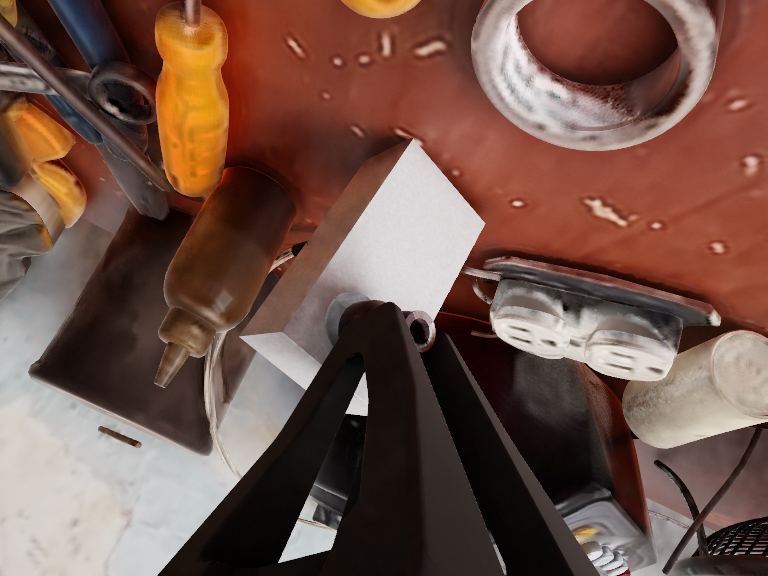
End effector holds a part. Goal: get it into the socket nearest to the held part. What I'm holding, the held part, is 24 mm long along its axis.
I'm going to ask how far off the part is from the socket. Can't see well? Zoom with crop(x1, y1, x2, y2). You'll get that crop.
crop(290, 230, 470, 410)
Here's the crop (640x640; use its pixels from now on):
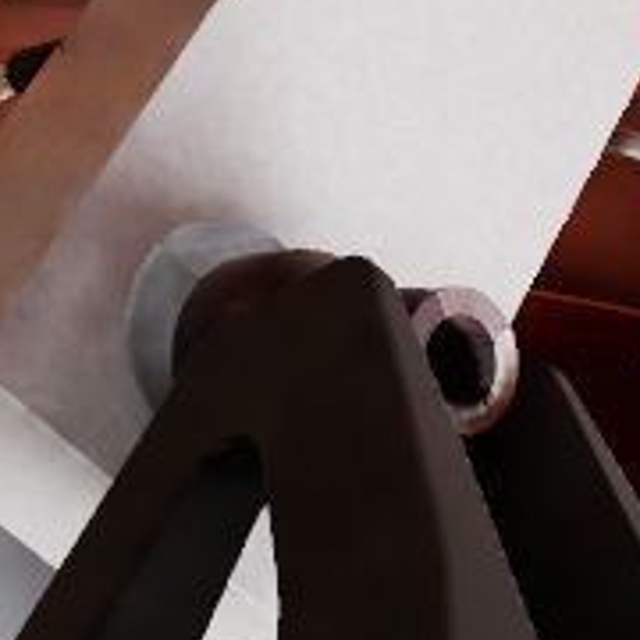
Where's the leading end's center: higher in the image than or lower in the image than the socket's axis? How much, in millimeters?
2 mm lower
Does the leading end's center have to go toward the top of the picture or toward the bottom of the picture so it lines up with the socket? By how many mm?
2 mm up
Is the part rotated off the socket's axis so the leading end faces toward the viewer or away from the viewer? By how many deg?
1° toward
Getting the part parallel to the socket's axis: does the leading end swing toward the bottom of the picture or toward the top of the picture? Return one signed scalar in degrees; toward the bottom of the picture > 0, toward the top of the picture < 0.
4
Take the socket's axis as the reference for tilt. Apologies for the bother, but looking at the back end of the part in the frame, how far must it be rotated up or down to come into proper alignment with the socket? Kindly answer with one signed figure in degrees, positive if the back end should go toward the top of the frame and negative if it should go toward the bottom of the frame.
+4°
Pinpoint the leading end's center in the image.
(250, 361)
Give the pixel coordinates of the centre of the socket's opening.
(231, 340)
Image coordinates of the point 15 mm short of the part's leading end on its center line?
(377, 365)
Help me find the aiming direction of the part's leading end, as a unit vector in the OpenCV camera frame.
[-0.62, 0.04, 0.79]
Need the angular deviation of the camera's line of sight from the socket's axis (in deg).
34
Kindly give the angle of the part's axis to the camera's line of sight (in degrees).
36
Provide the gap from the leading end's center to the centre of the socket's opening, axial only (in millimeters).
2
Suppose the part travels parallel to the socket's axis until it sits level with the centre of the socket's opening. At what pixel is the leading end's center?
(237, 362)
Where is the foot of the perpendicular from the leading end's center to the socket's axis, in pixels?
(244, 339)
